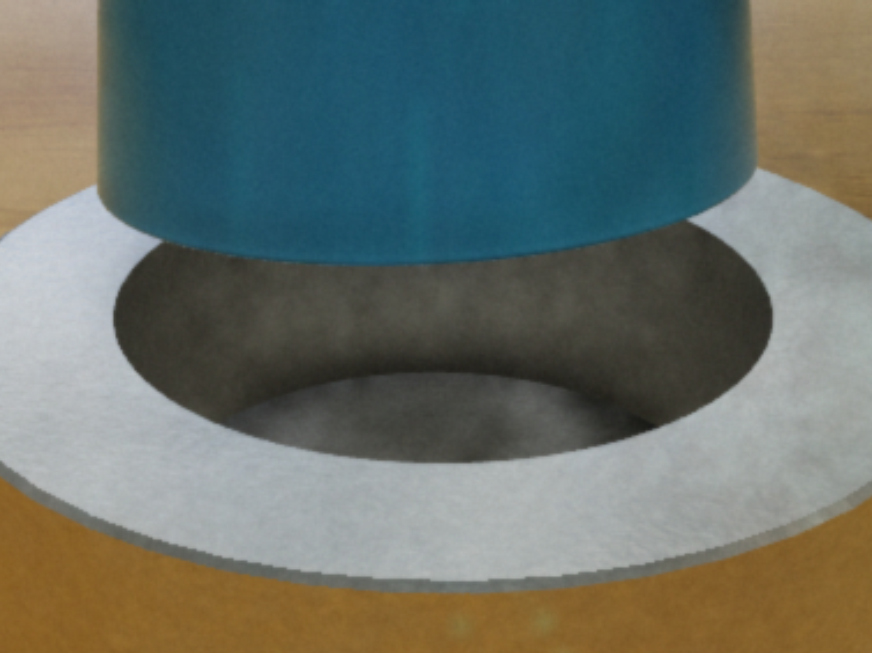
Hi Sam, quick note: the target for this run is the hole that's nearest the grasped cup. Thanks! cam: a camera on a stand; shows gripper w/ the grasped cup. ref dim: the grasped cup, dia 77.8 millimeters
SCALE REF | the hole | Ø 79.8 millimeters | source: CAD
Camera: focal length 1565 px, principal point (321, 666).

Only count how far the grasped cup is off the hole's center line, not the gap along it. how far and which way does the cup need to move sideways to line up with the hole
2.2 mm right
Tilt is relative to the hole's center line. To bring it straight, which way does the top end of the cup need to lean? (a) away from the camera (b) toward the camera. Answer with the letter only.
b
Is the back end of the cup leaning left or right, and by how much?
Left, 2°
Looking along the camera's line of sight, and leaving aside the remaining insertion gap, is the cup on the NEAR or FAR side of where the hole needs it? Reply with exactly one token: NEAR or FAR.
FAR
